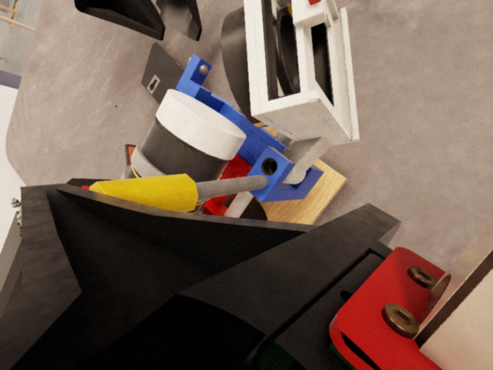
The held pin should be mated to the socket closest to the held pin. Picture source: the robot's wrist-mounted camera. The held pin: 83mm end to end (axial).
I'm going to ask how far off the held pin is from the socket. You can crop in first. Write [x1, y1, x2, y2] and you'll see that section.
[210, 120, 310, 220]
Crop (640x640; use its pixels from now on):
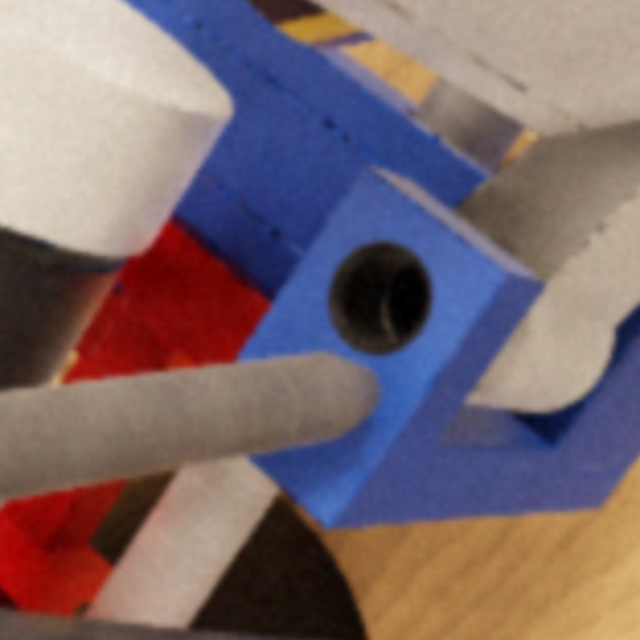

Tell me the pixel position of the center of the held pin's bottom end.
[361, 390]

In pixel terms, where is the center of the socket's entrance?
[380, 298]

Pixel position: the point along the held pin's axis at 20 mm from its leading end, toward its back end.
[197, 415]

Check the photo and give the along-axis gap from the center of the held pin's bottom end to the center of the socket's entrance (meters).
0.0015

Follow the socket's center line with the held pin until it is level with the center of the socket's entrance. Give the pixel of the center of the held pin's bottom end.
[369, 390]

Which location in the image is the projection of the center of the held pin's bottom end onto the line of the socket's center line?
[372, 296]

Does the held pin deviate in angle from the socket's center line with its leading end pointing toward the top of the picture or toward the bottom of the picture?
up

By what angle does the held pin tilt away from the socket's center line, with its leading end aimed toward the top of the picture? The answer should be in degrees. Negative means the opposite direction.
8

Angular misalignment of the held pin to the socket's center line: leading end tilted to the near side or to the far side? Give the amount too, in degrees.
11° to the near side

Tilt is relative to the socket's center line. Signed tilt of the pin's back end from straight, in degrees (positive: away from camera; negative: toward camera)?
+11°
